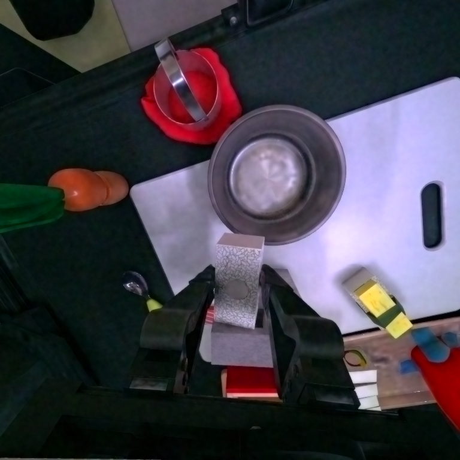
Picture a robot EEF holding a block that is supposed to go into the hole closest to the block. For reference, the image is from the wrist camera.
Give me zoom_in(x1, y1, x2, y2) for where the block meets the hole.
zoom_in(150, 200, 290, 340)
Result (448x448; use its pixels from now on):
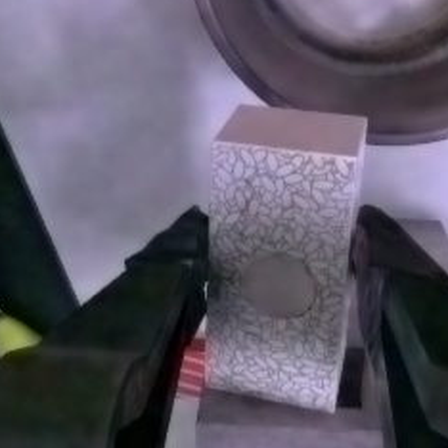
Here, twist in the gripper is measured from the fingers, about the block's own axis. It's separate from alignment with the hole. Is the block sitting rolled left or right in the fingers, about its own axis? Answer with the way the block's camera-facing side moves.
left
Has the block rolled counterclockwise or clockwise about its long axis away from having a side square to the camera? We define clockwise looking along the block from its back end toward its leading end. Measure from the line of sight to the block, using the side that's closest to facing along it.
clockwise
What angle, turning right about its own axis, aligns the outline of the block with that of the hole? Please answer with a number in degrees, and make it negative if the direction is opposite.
12
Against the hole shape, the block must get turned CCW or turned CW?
CCW
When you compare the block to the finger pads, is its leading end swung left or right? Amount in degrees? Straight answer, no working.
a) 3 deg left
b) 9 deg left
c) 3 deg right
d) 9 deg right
c
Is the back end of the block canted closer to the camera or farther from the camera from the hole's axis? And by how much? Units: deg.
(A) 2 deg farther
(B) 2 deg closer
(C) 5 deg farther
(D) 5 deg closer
D
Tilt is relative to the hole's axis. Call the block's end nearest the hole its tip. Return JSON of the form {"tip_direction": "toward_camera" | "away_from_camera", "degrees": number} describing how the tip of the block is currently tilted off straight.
{"tip_direction": "away_from_camera", "degrees": 5}
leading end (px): [276, 367]
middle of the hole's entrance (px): [304, 373]
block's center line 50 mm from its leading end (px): [282, 205]
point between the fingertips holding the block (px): [283, 225]
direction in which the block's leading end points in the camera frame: [-0.02, 0.93, 0.37]
